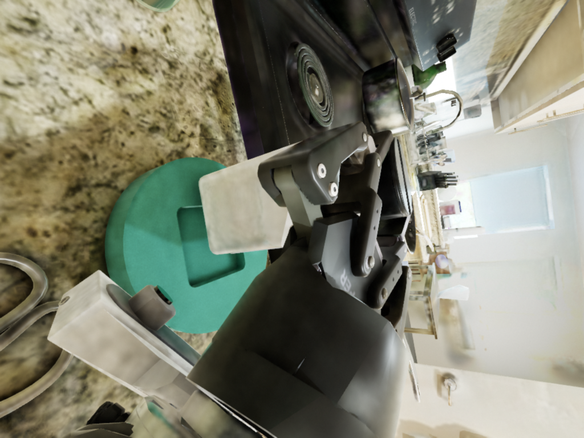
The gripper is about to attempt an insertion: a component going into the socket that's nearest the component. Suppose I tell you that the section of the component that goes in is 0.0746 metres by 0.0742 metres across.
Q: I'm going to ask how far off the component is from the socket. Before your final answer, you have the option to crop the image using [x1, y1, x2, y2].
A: [100, 50, 440, 390]
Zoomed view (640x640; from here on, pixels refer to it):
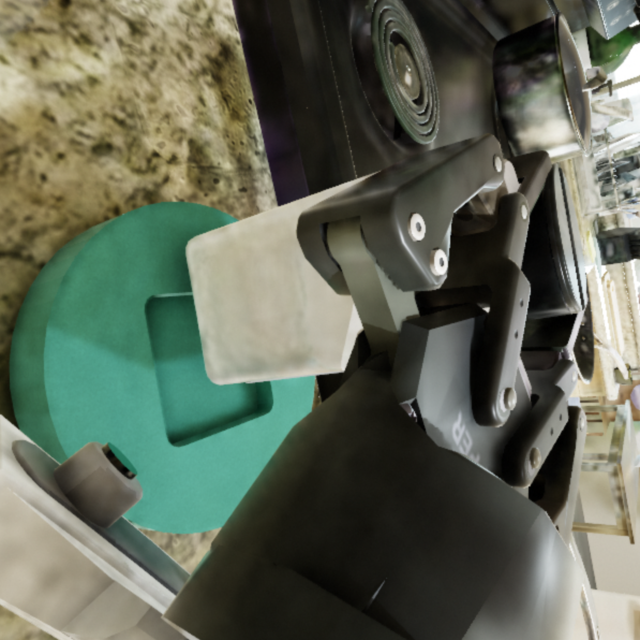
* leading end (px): (246,308)
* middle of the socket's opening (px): (216,360)
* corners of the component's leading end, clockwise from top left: (181,240), (278,246), (298,363), (205,386)
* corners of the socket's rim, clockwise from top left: (141,295), (254,287), (275,410), (168,452)
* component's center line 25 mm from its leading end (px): (281,300)
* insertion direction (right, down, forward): [-0.84, 0.13, 0.53]
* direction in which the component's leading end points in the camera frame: [-0.84, 0.15, 0.52]
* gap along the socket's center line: 13 mm
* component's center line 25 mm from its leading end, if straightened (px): (280,301)
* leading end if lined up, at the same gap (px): (233,358)
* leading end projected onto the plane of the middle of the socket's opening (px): (230,311)

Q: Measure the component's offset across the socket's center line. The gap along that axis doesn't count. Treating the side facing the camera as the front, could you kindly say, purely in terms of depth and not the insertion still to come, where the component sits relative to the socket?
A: Behind it

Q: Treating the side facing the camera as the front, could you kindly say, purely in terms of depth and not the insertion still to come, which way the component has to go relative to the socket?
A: Toward the front

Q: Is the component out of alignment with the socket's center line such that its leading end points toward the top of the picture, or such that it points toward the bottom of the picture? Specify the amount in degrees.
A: 1 deg down

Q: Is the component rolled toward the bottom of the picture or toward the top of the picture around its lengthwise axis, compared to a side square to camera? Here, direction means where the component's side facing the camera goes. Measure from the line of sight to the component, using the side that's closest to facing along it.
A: up

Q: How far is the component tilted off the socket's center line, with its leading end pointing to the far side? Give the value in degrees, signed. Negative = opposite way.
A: -1
